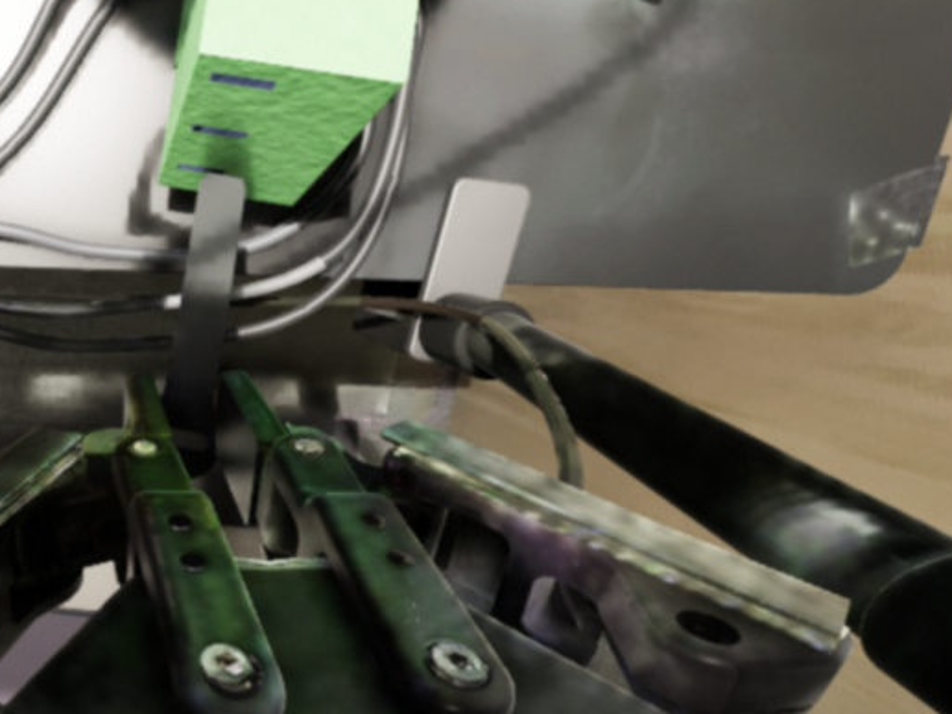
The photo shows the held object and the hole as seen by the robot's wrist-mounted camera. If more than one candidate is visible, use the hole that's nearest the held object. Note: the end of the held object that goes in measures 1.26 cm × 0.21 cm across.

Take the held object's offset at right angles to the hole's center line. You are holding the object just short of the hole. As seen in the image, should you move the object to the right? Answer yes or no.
No
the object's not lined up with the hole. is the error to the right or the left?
to the right
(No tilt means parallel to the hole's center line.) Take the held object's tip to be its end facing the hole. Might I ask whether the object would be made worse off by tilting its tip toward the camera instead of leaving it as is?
No
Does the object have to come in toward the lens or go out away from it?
out
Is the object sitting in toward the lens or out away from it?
in
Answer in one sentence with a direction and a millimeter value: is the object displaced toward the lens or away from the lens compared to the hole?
It is displaced 2.9 mm toward the lens.
